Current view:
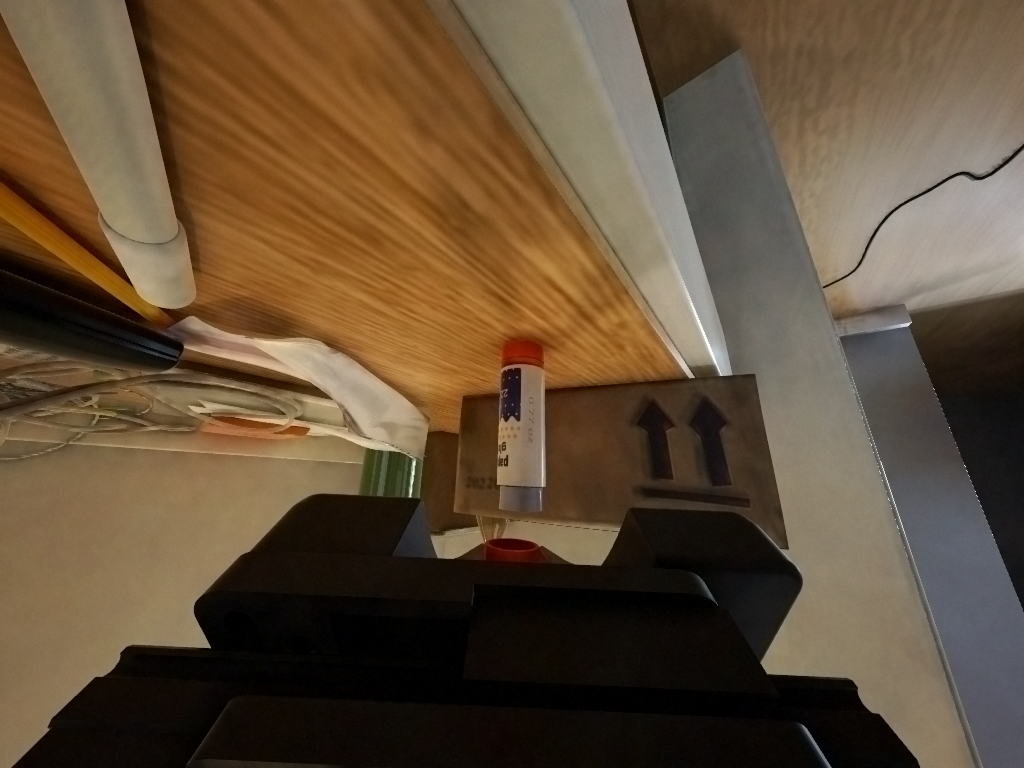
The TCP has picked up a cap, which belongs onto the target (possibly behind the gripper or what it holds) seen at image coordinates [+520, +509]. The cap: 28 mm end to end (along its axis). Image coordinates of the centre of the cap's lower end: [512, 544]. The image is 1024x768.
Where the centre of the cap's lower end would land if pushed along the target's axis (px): [513, 509]
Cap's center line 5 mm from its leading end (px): [511, 555]
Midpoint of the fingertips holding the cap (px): [509, 552]

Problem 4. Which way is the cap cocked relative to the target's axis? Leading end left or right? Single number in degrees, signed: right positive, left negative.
1.2

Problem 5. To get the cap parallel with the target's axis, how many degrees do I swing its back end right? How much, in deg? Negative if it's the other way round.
1.2
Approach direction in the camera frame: [0.04, -0.95, 0.30]
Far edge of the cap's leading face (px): [512, 538]
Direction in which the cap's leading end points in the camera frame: [0.06, -0.96, 0.28]

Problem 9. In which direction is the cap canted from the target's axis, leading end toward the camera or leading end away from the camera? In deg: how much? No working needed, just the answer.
1.3° toward
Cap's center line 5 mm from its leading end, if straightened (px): [511, 555]
